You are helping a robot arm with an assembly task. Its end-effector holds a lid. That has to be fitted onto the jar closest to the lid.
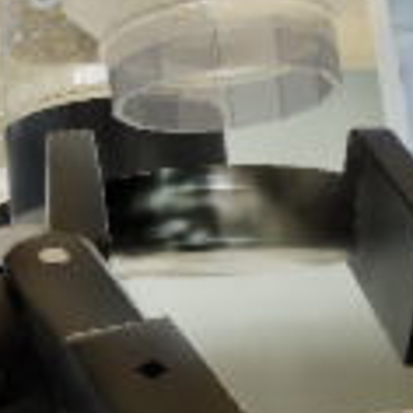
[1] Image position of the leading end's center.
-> [218, 191]

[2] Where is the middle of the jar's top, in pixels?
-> [227, 101]

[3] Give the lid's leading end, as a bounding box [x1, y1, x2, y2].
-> [80, 164, 356, 213]

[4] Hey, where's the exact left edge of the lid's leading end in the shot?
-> [80, 198]

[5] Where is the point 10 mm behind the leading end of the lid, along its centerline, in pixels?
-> [221, 254]

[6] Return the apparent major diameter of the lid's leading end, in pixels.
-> 277 px

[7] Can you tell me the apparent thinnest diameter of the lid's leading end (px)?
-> 48 px

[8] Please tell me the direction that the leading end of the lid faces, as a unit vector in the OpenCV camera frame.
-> [-0.02, -0.98, 0.20]

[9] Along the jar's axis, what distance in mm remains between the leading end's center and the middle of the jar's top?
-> 15.4 mm

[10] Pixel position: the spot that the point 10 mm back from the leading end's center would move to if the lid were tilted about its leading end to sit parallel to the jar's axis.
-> [225, 254]

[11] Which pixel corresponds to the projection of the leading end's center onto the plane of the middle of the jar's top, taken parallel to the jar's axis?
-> [208, 98]

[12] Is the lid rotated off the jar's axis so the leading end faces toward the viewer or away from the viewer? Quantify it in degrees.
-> toward, 1.2°

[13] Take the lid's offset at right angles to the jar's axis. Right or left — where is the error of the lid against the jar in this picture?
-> Left

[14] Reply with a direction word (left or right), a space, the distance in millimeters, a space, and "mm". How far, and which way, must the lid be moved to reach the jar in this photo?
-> right 3.0 mm

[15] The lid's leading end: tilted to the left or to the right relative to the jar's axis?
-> right
